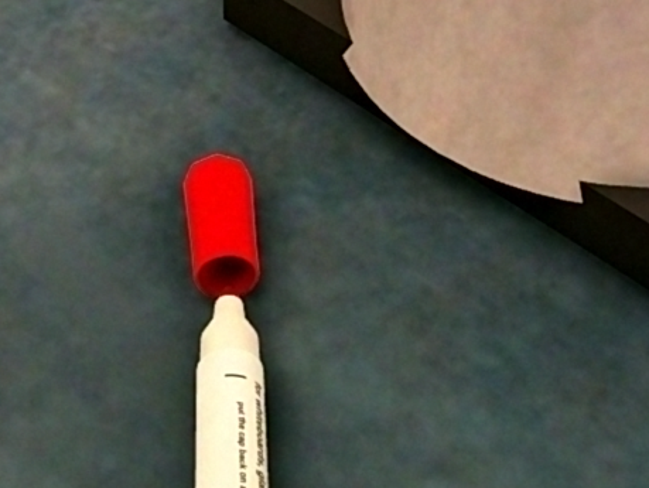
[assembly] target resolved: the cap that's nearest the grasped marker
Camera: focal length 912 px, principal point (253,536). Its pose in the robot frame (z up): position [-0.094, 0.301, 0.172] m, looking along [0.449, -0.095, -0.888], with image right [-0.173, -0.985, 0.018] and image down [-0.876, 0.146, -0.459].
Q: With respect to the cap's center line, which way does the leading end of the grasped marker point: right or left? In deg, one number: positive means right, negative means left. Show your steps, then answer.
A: Leading end at (228,287)
50 mm back along its center line: (231,457)
If it were straight, that would be at (246,469)
The difference has a component of 13.6 px left
At about 4.82 px/mm, that's 13.6 / 4.82 = 2.8 mm
Its rear end leans asin(2.8 / 50) = 3° that way, so its leading end points right
Answer: 3

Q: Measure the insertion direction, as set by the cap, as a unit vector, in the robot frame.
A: [1.00, -0.09, 0.00]

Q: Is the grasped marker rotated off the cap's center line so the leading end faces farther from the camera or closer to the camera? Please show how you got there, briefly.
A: Leading end at (228,287)
50 mm back along its center line: (231,457)
If it were straight, that would be at (246,469)
The difference has a component of 11.8 px closer to the camera
At about 2.54 px/mm, that's 11.8 / 2.54 = 4.6 mm
Its rear end leans asin(4.6 / 50) = 5° that way, so its leading end points farther from the camera
Answer: Farther

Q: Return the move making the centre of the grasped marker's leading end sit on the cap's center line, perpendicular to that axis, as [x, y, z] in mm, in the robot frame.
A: [0.0, 0.2, -0.2]

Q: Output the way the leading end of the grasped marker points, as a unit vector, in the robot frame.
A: [0.98, -0.15, -0.09]

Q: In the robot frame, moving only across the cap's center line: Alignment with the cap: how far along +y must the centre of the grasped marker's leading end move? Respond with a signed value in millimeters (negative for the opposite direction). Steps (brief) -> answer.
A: Move right ≈ -0.2 mm, along [-0.09, -0.99, 0.06]
Move farther from the camera ≈ 0.2 mm, along [0.00, -0.06, -1.00]
y: -0.2 × -0.99 + 0.2 × -0.06 = 0.2 mm
Answer: 0.2
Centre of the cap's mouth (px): (226,276)
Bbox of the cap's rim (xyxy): [198, 256, 254, 296]
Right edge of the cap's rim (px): (255,274)
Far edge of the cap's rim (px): (228,296)
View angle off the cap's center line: 47°
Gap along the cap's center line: 3.5 mm
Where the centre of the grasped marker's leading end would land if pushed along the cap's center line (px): (227,276)
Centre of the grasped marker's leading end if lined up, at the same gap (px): (227,288)
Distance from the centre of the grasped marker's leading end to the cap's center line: 0.3 mm
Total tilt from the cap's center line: 6°
